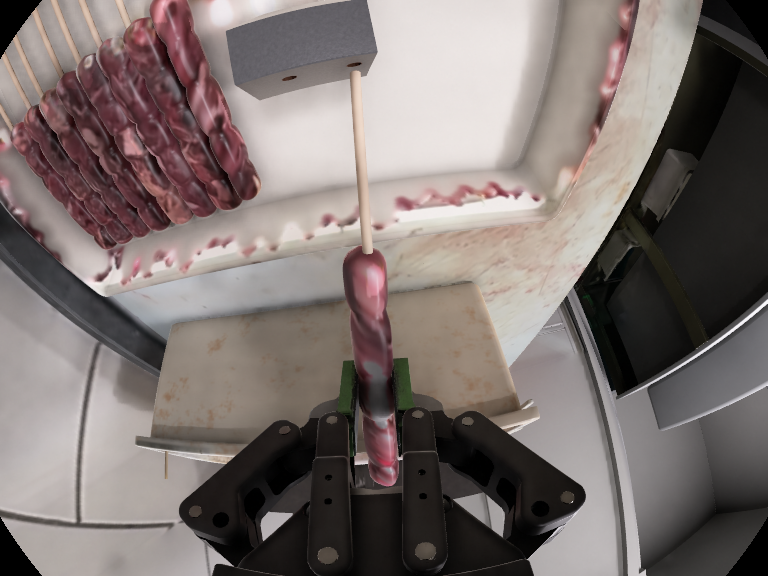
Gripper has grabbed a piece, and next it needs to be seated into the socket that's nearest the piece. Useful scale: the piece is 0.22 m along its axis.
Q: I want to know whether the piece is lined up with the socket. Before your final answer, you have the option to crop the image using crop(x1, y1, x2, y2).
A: crop(300, 30, 400, 130)
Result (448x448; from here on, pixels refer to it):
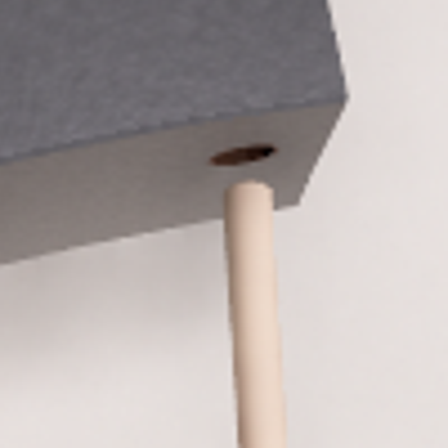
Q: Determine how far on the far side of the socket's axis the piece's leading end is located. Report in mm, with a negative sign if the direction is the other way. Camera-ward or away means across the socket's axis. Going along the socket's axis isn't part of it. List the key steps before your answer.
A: Leading end at (246, 187), socket at (243, 155)
Gap along the axis ≈ 3.1 mm
Pushed straight in, it lands at (239, 155)
Its miss has a component of 0.3 px toward the camera
Scale that way ≈ 2.78 px/mm
Offset = 0.3 / 2.78 = 0.1 mm
Answer: -0.1
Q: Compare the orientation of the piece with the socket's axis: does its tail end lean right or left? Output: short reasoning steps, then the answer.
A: Leading end at (246, 187)
10 mm back along its center line: (252, 291)
If it were straight, that would be at (267, 293)
The difference has a component of 13.8 px left
At about 11.85 px/mm, that's 13.8 / 11.85 = 1.2 mm
Its tail end leans asin(1.2 / 10) = 7° that way, so its leading end points right
Answer: left
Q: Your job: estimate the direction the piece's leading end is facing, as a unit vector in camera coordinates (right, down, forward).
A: [-0.06, -0.94, -0.33]
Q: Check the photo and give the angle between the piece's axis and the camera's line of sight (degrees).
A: 69 deg
